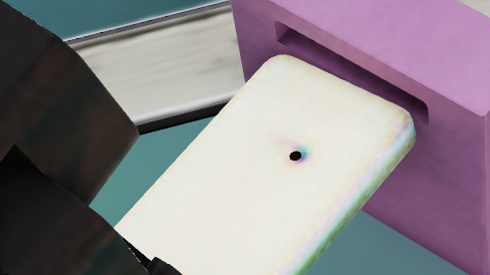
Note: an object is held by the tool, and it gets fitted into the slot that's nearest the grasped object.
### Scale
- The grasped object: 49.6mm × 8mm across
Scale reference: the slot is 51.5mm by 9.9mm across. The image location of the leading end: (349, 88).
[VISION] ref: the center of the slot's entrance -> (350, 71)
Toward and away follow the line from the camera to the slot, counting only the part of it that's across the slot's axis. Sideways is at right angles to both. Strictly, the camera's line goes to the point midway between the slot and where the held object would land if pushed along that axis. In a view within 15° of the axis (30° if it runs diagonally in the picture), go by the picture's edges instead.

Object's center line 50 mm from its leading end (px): (235, 218)
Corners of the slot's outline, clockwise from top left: (273, 18), (427, 103), (429, 126), (277, 41)
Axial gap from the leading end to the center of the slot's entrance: 0.5 mm
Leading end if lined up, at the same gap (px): (349, 72)
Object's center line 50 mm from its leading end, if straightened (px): (233, 215)
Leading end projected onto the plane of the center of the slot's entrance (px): (350, 86)

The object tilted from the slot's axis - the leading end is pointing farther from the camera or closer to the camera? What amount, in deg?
Closer, 1°

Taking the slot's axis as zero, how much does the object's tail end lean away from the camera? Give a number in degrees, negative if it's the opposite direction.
1

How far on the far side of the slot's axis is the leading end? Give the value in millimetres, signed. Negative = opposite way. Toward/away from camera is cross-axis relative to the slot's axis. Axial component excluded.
6.6

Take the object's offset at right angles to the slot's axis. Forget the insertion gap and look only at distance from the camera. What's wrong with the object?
Too far from the camera.

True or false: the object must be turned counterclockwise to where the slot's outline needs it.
False

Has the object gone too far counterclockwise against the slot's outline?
Yes
